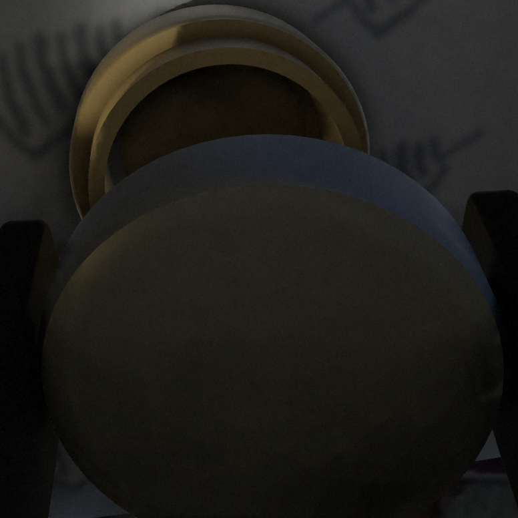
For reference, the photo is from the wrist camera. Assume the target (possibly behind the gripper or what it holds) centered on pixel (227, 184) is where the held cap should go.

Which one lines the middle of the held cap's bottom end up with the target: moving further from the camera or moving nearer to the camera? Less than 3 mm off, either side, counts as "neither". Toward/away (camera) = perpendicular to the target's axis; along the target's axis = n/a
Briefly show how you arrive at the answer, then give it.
Leading end at (264, 326), target at (227, 184)
Gap along the axis ≈ 27.2 mm
Pushed straight on, it lands at (229, 215)
Its miss has a component of 30.3 px further from the camera
Scale that way ≈ 7.75 px/mm
Offset = 30.3 / 7.75 = 3.9 mm
Answer: nearer
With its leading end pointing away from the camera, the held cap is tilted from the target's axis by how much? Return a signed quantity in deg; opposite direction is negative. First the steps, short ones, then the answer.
If it were straight, the held cap would be seen about 30° from end-on
It's seen about 37° from end-on
Its tail end leans 37 - 30 = 7° further from the camera, so its leading end points nearer to the camera
Answer: -7
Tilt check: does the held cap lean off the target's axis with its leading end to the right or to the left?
right
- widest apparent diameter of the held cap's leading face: 434 px
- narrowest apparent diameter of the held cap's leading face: 356 px
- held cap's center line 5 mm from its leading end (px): (266, 362)
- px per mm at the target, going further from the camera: 7.8
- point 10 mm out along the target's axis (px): (238, 215)
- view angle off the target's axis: 21°
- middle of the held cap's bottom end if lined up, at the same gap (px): (262, 285)
